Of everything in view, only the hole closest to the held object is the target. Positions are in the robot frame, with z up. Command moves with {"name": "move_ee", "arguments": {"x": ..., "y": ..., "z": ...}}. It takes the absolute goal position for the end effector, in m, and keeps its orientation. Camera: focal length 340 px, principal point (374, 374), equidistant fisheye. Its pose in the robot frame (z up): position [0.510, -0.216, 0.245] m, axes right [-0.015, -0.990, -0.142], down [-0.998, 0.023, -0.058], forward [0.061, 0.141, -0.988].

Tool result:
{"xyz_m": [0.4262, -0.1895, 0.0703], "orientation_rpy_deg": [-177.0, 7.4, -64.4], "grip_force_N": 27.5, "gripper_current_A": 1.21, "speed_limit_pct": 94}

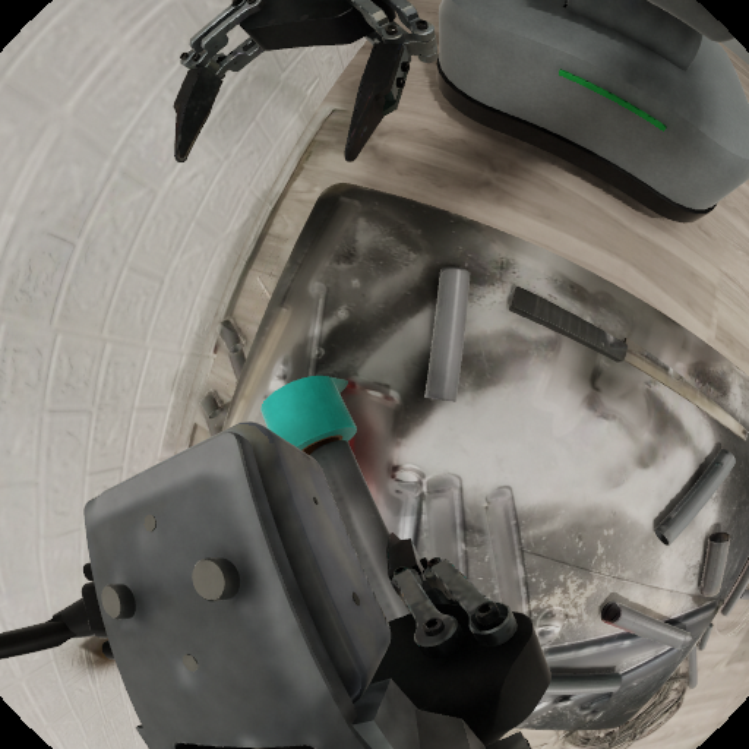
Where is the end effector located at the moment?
[0.4262, -0.1895, 0.0703]
